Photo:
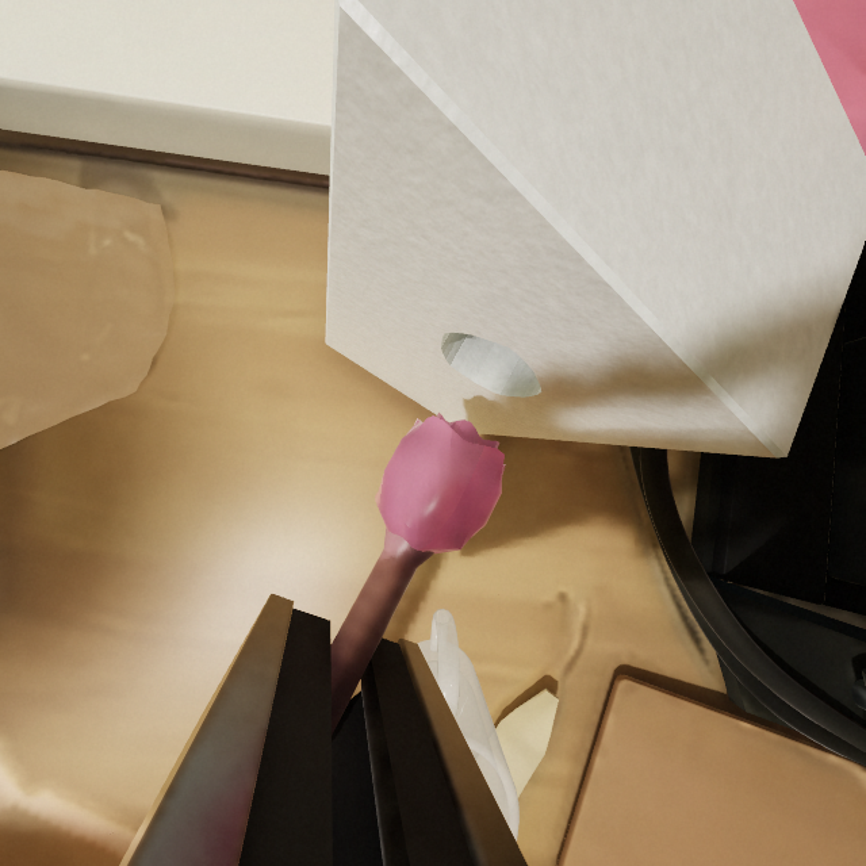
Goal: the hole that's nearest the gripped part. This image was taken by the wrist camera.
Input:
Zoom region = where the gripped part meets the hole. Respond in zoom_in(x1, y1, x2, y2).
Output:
zoom_in(200, 300, 700, 800)
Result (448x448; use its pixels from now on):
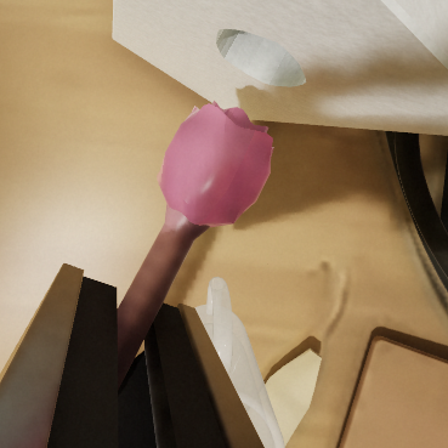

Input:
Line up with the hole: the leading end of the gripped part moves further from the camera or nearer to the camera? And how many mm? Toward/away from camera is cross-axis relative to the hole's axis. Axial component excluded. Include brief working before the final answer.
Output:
Leading end at (240, 115), hole at (257, 61)
Gap along the axis ≈ 12.2 mm
Pushed straight in, it lands at (266, 66)
Its miss has a component of 0.6 px further from the camera
Scale that way ≈ 1.9 px/mm
Offset = 0.6 / 1.9 = 0.3 mm
Answer: nearer, 0.3 mm

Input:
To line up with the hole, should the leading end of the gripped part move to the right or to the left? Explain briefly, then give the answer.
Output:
Leading end at (240, 115), hole at (257, 61)
Gap along the axis ≈ 12.2 mm
Pushed straight in, it lands at (266, 66)
Its miss has a component of 10.5 px to the right
Scale that way ≈ 4.69 px/mm
Offset = 10.5 / 4.69 = 2.2 mm
Answer: left

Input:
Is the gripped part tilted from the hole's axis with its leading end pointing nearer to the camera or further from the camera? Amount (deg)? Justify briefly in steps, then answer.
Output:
If it were straight, the gripped part would be seen about 78° from end-on
It's seen about 79° from end-on
Its back end leans 79 - 78 = 1° further from the camera, so its leading end points nearer to the camera
Answer: nearer, 1°
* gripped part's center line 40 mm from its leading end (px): (143, 299)
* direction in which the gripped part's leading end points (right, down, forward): [0.47, -0.87, 0.13]
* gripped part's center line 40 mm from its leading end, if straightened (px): (141, 299)
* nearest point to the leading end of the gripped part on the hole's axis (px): (231, 110)
